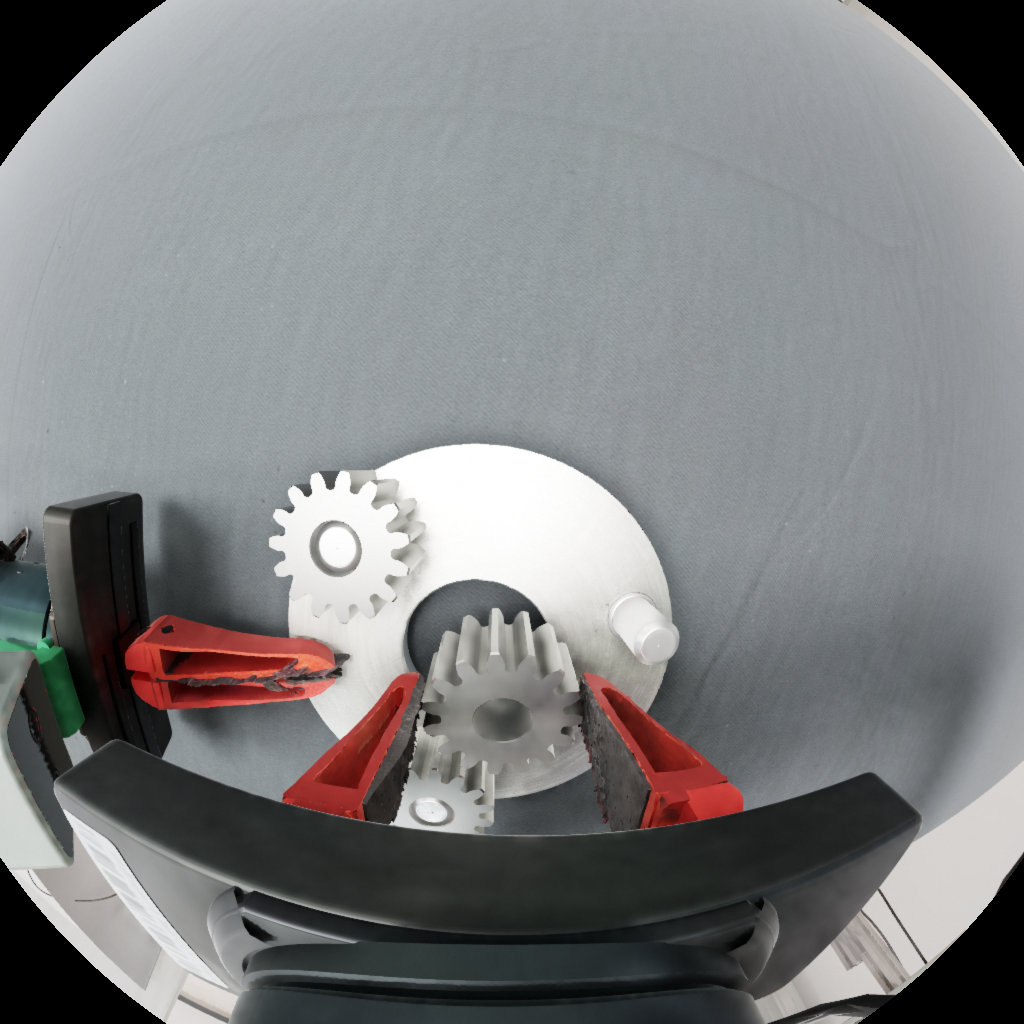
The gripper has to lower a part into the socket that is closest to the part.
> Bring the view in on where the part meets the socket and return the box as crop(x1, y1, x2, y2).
crop(330, 420, 730, 820)
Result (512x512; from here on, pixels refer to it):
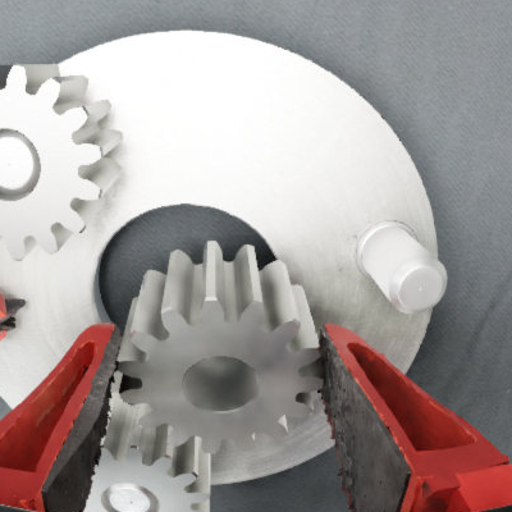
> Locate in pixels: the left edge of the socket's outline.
[92, 291]
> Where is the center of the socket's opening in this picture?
[188, 297]
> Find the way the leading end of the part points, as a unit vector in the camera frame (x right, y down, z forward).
[-0.03, -0.21, 0.98]
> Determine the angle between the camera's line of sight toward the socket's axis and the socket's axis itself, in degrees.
24.5
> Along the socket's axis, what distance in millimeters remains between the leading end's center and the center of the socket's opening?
12.8 mm
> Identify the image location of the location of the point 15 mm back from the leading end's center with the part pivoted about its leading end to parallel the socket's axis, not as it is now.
[220, 349]
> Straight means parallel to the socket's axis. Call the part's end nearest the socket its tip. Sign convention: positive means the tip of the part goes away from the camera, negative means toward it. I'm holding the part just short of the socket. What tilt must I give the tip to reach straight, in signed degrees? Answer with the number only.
6.4
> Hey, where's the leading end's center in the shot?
[219, 318]
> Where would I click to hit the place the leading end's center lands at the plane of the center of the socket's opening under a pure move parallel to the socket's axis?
[218, 297]
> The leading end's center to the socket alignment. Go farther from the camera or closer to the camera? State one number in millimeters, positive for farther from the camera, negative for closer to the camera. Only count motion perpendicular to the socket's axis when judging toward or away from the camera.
0.4
